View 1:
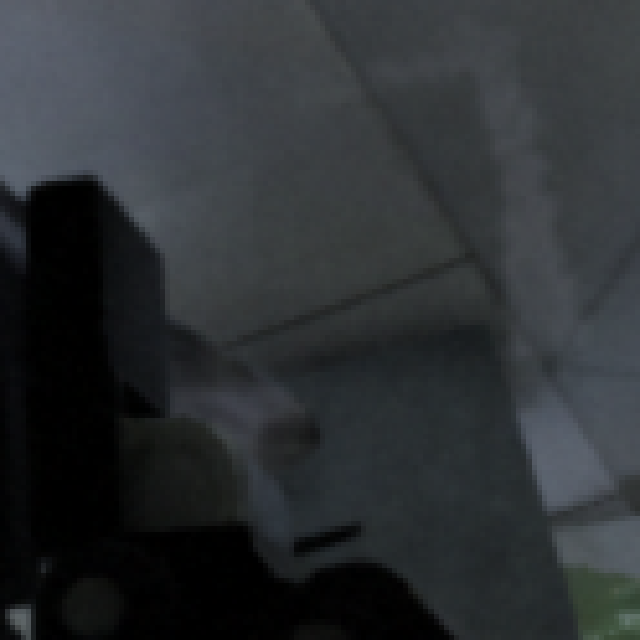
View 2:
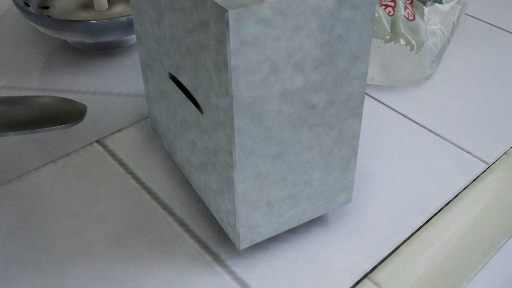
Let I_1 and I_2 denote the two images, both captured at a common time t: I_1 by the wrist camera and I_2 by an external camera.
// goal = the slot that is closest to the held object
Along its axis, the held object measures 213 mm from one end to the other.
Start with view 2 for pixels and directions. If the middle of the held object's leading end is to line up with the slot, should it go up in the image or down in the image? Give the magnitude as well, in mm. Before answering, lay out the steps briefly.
Leading end at [86, 107], slot at [184, 90]
Gap along the axis ≈ 28.5 mm
Pushed straight in, it lands at [178, 82]
Its miss has a component of 8.9 px up in the image
Scale that way ≈ 3.31 px/mm
Offset = 8.9 / 3.31 = 2.7 mm
=> 2.7 mm down
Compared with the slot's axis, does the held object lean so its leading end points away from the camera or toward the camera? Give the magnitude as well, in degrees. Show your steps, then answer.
If it were straight, the held object would be seen about 83° from end-on
It's seen about 73° from end-on
Its rear end leans 83 - 73 = 10° toward the camera, so its leading end points away from the camera
=> 10 degrees away
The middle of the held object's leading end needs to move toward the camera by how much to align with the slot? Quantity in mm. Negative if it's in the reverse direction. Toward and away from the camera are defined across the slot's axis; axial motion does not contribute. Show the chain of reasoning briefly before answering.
View 2: leading end at [86, 107], slot at [184, 90]
View 1: leading end at [280, 469], slot at [293, 548]
Let g be the gap along the axis, d the offset away from view 2's camera, and s the offset downward in view 2
s ≈ -2.7 mm
In view 2 it looks 28.3 mm out along the axis: 0.96 g + 0.3 d = 28.3
In view 1 it looks 4.4 mm across the axis (right is positive): 0.97 d - 0.24 s = 4.4
Solving: g = 28.3 mm, d = 3.9 mm
=> 3.9
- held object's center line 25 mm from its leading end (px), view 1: [235, 426]
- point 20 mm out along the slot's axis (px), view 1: [266, 498]
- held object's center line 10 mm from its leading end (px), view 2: [49, 110]
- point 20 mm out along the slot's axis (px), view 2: [120, 108]
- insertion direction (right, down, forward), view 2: [0.87, -0.30, 0.39]
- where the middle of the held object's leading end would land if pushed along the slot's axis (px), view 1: [317, 544]
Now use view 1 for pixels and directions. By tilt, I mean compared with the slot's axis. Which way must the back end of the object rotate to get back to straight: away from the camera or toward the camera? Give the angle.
Away from the camera, 13°
